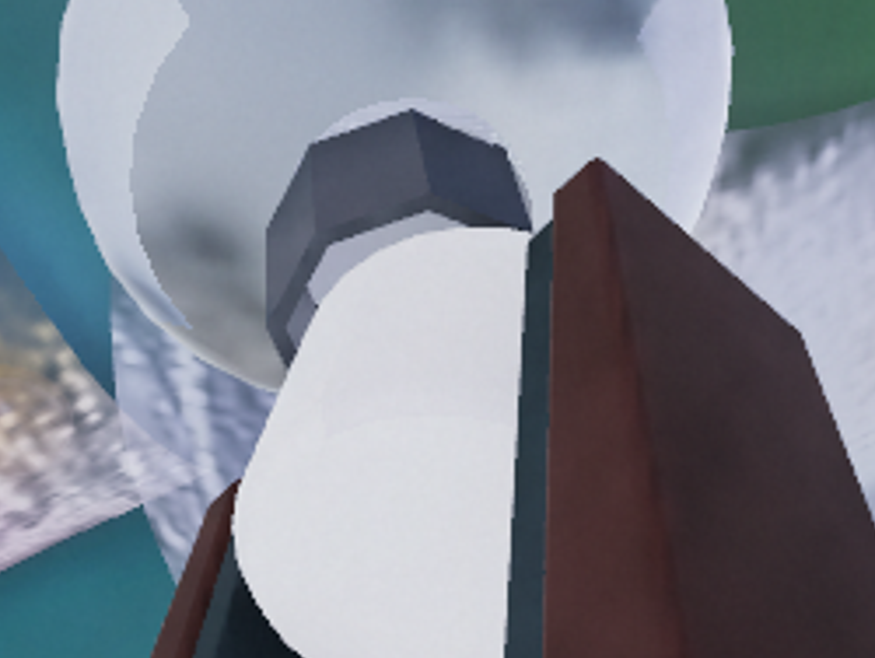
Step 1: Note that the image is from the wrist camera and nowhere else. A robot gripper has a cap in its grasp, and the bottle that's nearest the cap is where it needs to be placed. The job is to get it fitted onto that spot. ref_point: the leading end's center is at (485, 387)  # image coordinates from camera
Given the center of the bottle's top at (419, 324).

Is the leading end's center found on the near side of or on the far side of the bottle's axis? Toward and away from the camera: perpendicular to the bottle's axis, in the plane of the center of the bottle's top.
Far side
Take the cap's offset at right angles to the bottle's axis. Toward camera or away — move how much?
2.0 mm toward the camera.
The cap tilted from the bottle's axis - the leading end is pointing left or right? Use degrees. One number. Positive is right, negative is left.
+11
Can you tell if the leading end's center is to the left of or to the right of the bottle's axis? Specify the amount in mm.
Right, 4.0 mm
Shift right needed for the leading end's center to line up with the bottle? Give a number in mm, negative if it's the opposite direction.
-4.0
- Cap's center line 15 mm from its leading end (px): (472, 530)
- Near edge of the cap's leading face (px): (454, 227)
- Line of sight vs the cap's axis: 38°
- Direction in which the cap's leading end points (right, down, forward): [0.04, -0.48, 0.87]
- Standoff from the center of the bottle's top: 7.0 mm
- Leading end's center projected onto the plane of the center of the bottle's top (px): (473, 334)
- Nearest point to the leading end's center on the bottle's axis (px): (428, 378)
